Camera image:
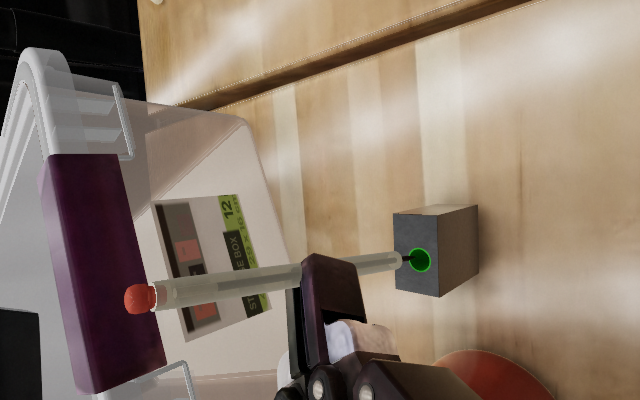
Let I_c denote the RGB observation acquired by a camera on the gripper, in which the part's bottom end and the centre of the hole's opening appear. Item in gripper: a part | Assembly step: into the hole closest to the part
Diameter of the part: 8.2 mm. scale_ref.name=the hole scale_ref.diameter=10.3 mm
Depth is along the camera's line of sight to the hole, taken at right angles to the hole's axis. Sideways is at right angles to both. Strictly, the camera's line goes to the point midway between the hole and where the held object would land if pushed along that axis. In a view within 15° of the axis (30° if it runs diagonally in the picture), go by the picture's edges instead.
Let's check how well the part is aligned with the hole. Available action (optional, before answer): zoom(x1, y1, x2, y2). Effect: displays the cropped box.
zoom(360, 200, 460, 300)
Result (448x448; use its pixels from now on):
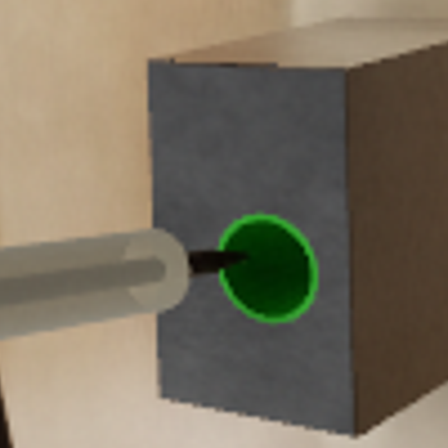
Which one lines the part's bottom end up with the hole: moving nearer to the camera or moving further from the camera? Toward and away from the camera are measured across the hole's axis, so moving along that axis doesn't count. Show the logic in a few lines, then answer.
Leading end at (246, 255), hole at (266, 268)
Gap along the axis ≈ 0.2 mm
Pushed straight in, it lands at (247, 255)
Its miss has a component of 12.0 px further from the camera
Scale that way ≈ 8.18 px/mm
Offset = 12.0 / 8.18 = 1.5 mm
Answer: nearer
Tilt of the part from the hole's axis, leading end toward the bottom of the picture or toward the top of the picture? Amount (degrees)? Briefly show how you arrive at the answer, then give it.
Leading end at (246, 255)
30 mm back along its center line: (66, 283)
If it were straight, that would be at (87, 320)
The difference has a component of 43.0 px toward the top of the picture
At about 10.92 px/mm, that's 43.0 / 10.92 = 3.9 mm
Its rear end leans asin(3.9 / 30) = 7° that way, so its leading end points toward the bottom of the picture
Answer: down, 7°
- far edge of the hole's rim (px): (227, 284)
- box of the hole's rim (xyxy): [222, 220, 311, 317]
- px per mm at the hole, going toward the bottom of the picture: 9.8
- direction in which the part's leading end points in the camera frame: [0.74, 0.02, 0.68]
